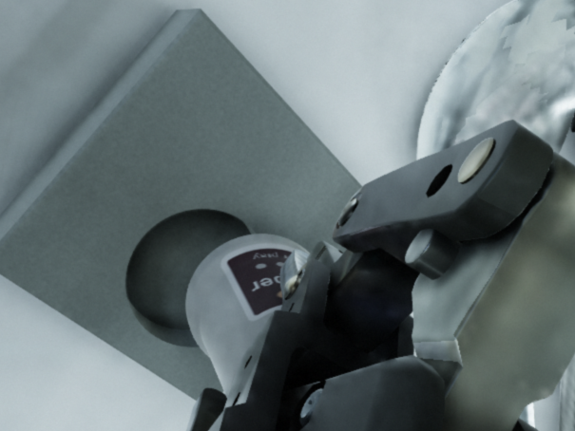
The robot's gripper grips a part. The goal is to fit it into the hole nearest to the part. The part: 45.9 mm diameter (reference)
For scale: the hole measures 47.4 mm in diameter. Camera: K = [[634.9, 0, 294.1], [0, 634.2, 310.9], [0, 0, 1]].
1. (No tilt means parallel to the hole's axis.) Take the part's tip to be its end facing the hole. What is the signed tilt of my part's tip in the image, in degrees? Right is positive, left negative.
6°
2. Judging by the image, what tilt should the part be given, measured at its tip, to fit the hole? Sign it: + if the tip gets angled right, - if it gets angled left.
-6°
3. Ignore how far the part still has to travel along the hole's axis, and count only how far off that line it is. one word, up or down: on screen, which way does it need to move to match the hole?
up
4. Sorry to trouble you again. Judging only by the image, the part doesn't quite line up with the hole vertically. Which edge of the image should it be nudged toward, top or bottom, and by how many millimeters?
Top, 5.3 mm
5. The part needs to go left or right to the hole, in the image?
Left
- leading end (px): (256, 300)
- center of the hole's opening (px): (200, 281)
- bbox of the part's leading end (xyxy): [185, 232, 323, 361]
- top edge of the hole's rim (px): (195, 209)
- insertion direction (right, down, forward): [-0.36, -0.39, 0.85]
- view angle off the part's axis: 29°
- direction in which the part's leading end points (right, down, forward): [-0.26, -0.44, 0.86]
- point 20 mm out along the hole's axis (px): (216, 304)
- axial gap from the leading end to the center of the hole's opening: 9.6 mm
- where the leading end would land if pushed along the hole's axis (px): (247, 289)
